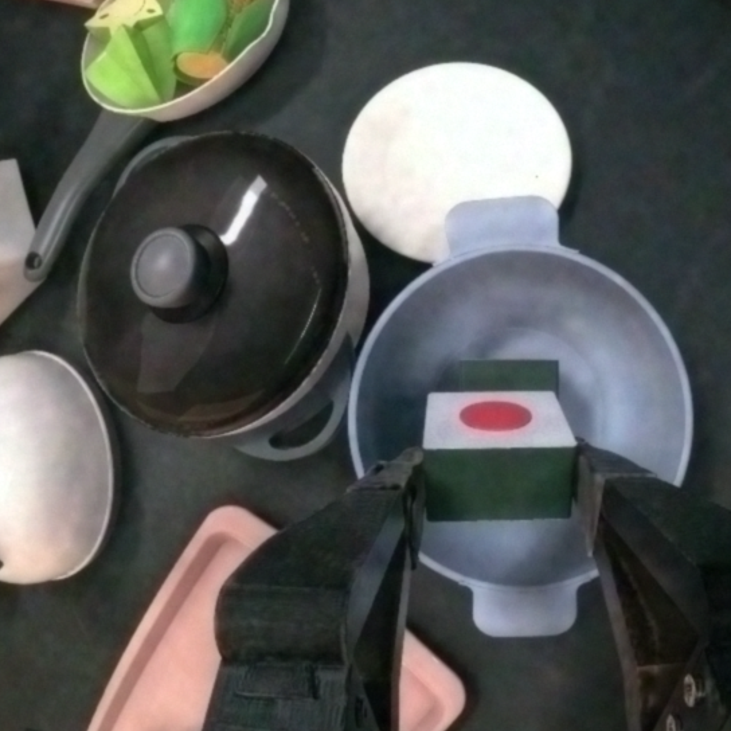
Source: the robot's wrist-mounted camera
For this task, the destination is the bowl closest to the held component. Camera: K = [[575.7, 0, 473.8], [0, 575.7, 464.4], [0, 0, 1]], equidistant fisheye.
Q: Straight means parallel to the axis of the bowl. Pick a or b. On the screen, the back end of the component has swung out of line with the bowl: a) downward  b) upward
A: a

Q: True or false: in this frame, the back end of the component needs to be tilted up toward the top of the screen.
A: True

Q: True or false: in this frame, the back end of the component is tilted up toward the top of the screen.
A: False

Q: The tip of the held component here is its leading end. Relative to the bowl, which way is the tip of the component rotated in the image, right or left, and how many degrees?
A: Left, 4 degrees

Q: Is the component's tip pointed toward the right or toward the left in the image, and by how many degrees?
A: Toward the left, 4°

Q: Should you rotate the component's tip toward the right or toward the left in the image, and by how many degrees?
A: Toward the right, 4°

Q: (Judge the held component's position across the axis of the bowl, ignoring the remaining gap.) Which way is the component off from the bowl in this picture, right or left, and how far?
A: Left, 10.5 mm

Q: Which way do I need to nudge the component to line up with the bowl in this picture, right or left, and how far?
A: Right, 10.5 mm

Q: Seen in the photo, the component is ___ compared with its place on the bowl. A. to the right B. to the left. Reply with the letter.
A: B
